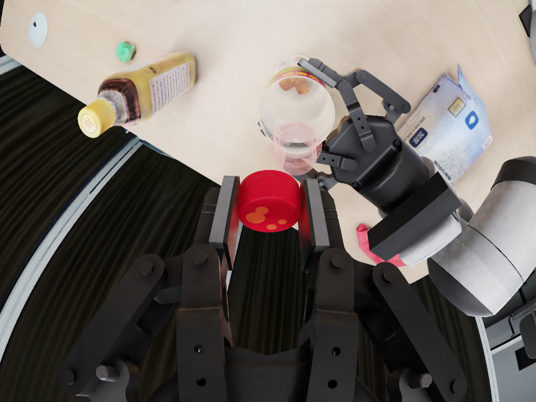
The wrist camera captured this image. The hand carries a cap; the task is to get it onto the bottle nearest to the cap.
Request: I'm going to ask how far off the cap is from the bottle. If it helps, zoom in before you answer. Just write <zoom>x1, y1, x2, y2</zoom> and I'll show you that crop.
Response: <zoom>230, 100, 360, 230</zoom>
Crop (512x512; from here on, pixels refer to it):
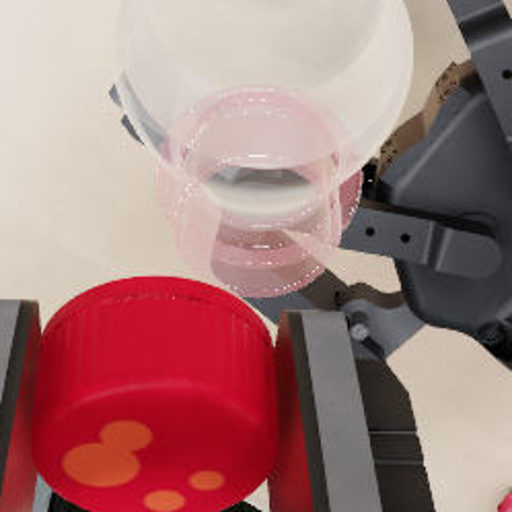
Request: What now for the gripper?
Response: Tilt the cap's rear end 5 degrees left and 10 degrees toward the camera, pivoting on its leading end. Move the cap 12.2 mm right and 2.9 mm toward the camera. Then push it straight on.
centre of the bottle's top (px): (257, 230)
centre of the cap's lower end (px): (155, 358)
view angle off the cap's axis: 50 degrees
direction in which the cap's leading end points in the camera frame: [0.01, -0.79, 0.62]
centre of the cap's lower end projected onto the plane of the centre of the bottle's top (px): (172, 240)
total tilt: 12 degrees
